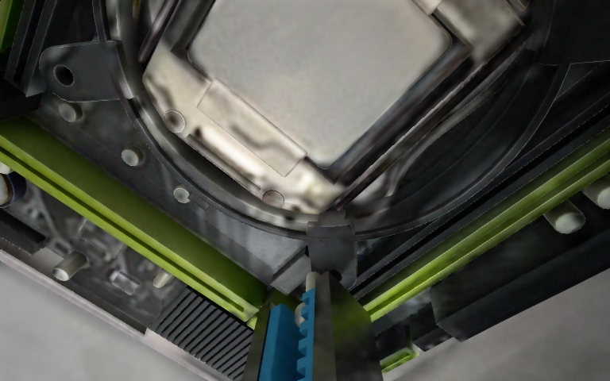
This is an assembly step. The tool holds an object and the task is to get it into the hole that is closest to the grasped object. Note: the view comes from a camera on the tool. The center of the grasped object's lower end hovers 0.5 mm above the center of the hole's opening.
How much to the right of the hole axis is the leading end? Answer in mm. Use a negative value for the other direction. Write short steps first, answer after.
Leading end at [313, 276], hole at [333, 276]
Gap along the axis ≈ 0.5 mm
Pushed straight in, it lands at [314, 274]
Its miss has a component of 19.8 px left
Scale that way ≈ 3.78 px/mm
Offset = 19.8 / 3.78 = 5.2 mm
Final answer: -5.2
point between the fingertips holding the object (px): [314, 314]
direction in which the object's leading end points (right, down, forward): [0.04, -0.49, 0.87]
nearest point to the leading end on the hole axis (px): [333, 277]
